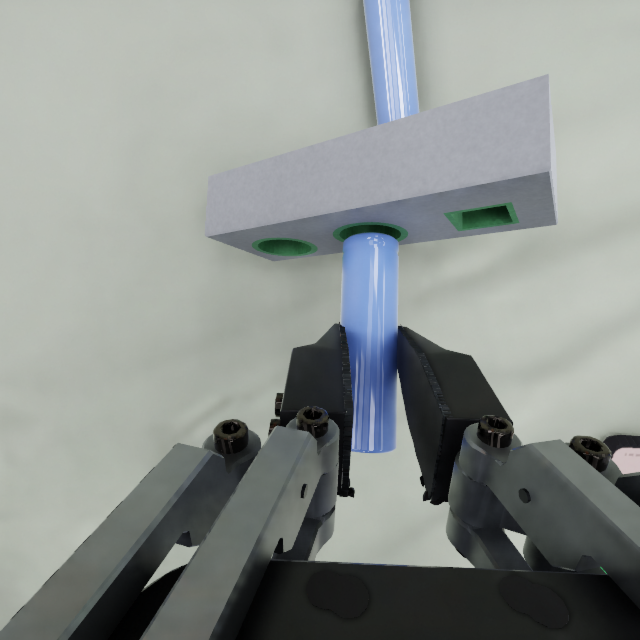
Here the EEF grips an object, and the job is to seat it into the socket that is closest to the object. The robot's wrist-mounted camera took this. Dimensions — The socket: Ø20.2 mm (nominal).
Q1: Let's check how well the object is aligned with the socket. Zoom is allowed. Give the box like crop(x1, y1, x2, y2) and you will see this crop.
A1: crop(280, 210, 560, 490)
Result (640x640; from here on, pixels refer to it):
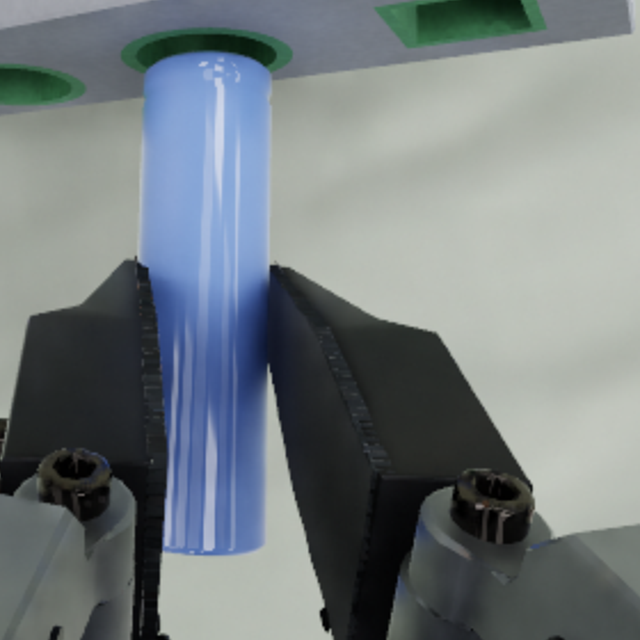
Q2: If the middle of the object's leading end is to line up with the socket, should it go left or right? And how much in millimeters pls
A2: 0.2 mm left
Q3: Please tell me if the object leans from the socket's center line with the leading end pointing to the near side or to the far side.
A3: Far side
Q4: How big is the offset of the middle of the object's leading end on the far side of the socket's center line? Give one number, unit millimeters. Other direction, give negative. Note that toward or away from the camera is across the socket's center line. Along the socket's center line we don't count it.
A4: -2.4
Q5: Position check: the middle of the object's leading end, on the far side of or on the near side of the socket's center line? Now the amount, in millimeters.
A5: 2.4 mm to the near side
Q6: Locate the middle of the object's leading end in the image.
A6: (207, 71)
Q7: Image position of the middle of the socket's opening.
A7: (205, 57)
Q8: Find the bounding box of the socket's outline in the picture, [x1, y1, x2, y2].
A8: [136, 33, 276, 77]
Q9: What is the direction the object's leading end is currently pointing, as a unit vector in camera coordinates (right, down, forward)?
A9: [0.04, -0.99, 0.16]
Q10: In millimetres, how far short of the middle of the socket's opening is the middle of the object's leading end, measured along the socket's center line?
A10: 2.9 mm
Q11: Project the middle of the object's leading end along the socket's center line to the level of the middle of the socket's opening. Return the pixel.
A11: (207, 51)
